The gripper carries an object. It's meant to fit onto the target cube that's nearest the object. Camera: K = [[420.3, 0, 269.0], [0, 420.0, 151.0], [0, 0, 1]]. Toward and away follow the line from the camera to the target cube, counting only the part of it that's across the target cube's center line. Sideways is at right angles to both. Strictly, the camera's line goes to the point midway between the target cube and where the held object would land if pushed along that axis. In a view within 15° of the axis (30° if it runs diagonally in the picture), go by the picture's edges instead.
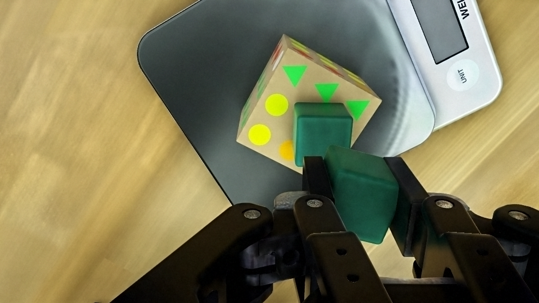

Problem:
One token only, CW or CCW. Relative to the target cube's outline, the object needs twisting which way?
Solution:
CCW
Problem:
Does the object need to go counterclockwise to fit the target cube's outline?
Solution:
Yes
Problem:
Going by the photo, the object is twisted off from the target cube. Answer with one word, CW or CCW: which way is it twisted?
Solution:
CW
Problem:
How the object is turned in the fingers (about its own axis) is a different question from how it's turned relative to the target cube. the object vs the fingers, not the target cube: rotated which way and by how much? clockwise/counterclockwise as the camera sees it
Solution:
clockwise, 15°
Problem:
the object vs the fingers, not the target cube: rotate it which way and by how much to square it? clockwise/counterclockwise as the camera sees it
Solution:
counterclockwise, 15°
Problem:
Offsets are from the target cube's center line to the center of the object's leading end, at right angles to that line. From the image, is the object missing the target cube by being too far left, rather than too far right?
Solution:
No
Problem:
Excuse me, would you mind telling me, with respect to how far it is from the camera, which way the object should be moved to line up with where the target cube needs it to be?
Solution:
Nearer the camera
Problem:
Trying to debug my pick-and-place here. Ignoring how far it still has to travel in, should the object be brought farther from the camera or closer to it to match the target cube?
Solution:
Closer
